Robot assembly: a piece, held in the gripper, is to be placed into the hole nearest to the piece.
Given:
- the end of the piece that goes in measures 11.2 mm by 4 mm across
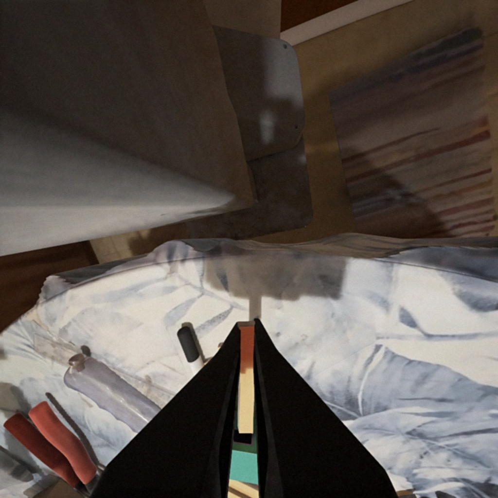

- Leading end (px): (245, 429)
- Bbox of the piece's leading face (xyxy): [237, 426, 253, 433]
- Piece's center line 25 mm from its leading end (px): (245, 407)
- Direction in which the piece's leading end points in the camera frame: [-0.01, 0.94, 0.33]
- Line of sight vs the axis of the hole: 28.6 deg
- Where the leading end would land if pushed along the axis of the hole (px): (245, 431)
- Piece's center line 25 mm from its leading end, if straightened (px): (245, 403)

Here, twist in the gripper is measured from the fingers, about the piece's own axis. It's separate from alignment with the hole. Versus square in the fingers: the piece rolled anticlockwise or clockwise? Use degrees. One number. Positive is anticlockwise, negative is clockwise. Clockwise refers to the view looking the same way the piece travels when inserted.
0.7

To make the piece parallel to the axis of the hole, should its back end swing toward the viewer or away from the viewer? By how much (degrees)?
5.1 deg away

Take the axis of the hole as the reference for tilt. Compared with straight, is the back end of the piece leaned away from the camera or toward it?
Toward the camera

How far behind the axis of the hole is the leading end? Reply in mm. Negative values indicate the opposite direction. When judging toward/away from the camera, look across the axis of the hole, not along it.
2.5

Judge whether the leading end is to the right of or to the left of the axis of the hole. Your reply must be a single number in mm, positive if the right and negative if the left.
2.4

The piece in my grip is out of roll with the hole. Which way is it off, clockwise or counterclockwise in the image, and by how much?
Counterclockwise, by 6.4°.

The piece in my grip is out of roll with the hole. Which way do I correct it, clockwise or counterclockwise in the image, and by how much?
Clockwise, by 6.4°.
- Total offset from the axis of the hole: 3.5 mm
